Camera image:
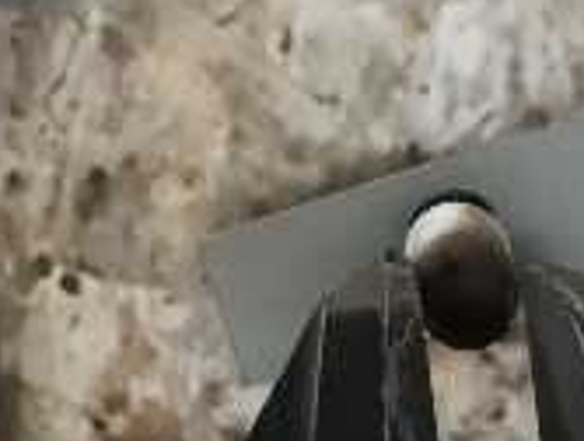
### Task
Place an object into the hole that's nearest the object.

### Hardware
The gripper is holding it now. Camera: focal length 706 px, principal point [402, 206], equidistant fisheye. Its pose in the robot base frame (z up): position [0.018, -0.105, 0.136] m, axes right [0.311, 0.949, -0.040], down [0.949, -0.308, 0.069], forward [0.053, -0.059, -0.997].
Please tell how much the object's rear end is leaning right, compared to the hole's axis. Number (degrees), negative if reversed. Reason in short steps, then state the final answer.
Leading end at [456, 251]
10 mm back along its center line: [461, 282]
If it were straight, that would be at [459, 260]
The difference has a component of 3.2 px right
At about 6.79 px/mm, that's 3.2 / 6.79 = 0.5 mm
Its rear end leans asin(0.5 / 10) = 3° that way, so its leading end points left
Answer: +3
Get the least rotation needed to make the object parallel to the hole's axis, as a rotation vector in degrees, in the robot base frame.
[-3, -19, 0]
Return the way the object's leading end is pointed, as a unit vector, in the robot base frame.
[-0.32, 0.06, -0.94]
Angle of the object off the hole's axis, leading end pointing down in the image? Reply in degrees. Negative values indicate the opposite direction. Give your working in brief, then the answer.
Leading end at [456, 251]
10 mm back along its center line: [461, 282]
If it were straight, that would be at [459, 260]
The difference has a component of 21.9 px down in the image
At about 6.71 px/mm, that's 21.9 / 6.71 = 3.3 mm
Its rear end leans asin(3.3 / 10) = 19° that way, so its leading end points up in the image
Answer: -19
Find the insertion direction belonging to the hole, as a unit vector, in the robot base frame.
[0.00, 0.00, -1.00]
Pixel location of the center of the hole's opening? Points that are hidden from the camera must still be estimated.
[457, 243]
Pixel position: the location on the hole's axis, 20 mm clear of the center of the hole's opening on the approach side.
[462, 260]
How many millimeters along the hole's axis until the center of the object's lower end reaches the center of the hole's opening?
Can't tell exactly when looking along the axis: about 1 to 14 mm. A side view would settle it.
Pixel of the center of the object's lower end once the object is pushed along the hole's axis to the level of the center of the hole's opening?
[454, 244]
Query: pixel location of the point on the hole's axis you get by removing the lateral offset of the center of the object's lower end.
[459, 250]
